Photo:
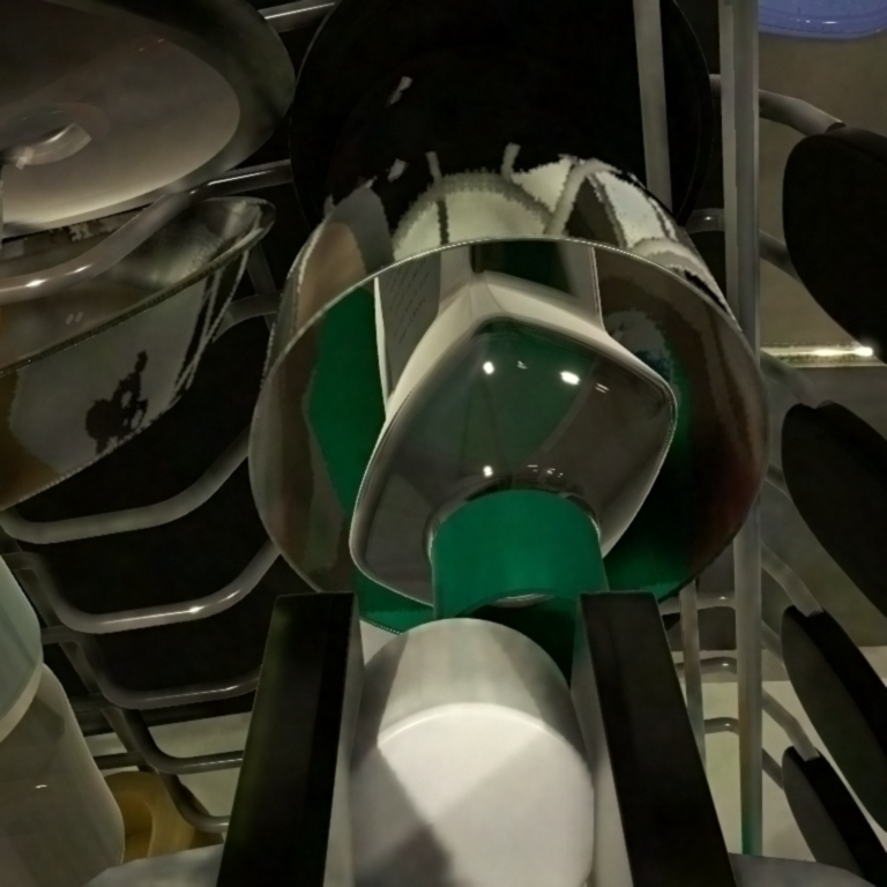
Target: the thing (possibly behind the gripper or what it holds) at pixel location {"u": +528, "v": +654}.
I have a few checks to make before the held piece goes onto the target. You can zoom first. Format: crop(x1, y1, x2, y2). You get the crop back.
crop(180, 377, 690, 887)
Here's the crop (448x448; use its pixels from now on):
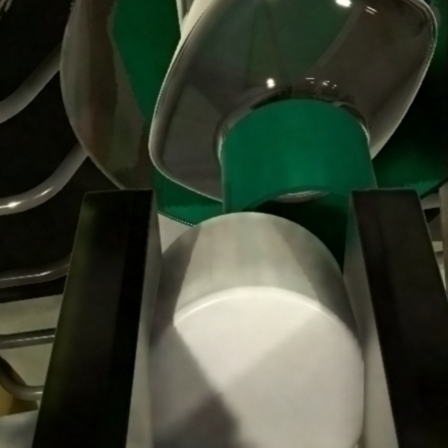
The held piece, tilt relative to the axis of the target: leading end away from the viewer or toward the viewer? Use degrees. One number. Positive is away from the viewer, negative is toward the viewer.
24
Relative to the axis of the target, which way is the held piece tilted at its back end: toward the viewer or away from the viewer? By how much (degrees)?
Toward, 24°
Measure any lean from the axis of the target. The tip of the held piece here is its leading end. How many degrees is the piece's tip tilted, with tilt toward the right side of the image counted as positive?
-2°
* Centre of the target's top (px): (306,244)
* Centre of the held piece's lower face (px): (246,305)
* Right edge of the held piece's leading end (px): (347,296)
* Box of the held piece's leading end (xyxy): [144, 211, 347, 395]
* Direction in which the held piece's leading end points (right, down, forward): [-0.03, -0.23, 0.97]
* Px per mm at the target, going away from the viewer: 5.4
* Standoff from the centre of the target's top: 8.7 mm
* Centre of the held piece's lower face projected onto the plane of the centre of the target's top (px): (243,247)
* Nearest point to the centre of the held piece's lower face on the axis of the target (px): (313,302)
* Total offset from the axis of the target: 7.7 mm
